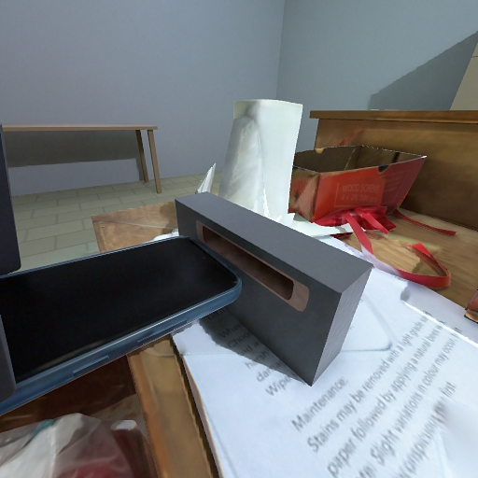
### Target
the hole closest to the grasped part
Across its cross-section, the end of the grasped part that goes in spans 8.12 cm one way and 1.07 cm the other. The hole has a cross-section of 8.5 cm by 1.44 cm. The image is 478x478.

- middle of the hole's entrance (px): (239, 257)
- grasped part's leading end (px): (214, 259)
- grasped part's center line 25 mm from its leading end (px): (182, 269)
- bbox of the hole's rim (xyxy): [202, 225, 293, 300]
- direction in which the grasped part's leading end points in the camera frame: [0.77, -0.22, 0.60]
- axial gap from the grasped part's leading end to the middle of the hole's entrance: 0.30 cm
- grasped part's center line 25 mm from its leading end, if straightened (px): (183, 272)
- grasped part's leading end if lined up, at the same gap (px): (235, 259)
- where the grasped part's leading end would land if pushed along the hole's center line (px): (217, 257)

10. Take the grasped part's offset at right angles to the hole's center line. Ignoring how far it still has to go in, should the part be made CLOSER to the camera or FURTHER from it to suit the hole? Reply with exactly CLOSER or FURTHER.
CLOSER

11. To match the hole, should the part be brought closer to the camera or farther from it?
Closer

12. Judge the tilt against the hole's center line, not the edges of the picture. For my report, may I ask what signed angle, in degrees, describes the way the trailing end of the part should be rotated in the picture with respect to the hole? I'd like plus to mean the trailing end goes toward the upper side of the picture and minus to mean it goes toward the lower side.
-5°

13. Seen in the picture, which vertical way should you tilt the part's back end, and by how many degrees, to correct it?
Down, 5°

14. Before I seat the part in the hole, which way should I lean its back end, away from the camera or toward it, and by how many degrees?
Away from the camera, by 2 degrees.

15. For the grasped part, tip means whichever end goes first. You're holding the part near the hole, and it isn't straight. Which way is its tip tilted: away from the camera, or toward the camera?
away
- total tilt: 5°
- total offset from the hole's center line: 2.74 cm
